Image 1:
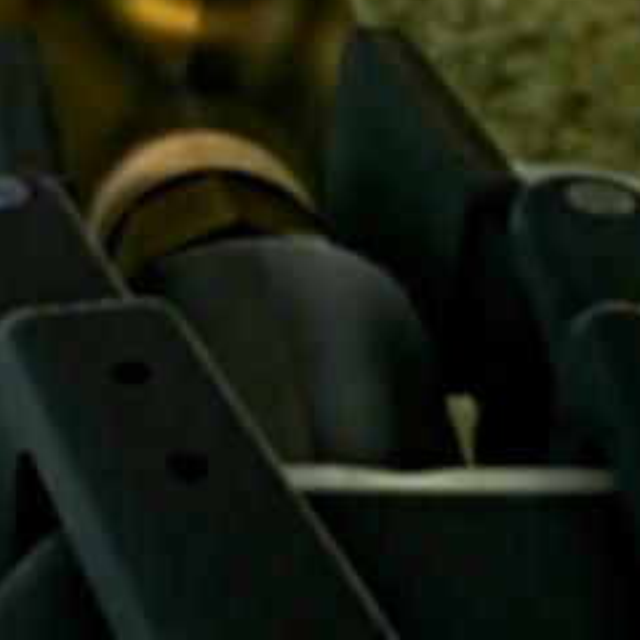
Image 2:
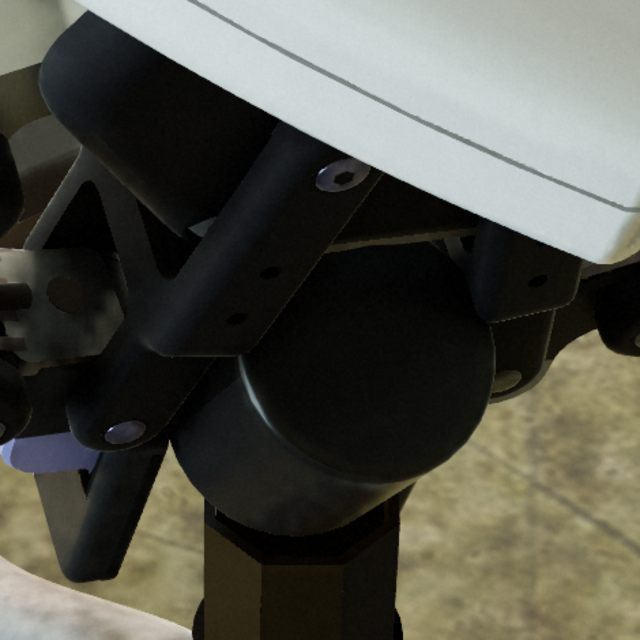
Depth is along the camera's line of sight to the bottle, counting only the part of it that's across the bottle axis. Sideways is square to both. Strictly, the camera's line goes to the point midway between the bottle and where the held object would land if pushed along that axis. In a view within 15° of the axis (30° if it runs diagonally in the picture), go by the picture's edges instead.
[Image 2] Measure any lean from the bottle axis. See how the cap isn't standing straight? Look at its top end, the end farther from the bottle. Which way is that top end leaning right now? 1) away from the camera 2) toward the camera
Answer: 2

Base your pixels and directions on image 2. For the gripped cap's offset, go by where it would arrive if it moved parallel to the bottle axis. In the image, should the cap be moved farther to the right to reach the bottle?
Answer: Yes

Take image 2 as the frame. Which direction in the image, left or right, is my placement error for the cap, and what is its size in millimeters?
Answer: Left, 2.5 mm

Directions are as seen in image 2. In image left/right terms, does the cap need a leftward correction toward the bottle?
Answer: No

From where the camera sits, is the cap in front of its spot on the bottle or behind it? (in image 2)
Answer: behind

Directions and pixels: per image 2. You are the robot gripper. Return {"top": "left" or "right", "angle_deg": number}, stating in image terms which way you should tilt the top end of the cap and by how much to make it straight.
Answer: {"top": "left", "angle_deg": 17}

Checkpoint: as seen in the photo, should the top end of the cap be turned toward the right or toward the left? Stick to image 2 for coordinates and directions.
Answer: left

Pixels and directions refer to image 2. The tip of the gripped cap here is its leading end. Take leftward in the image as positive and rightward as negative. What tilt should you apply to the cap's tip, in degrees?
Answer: -17°
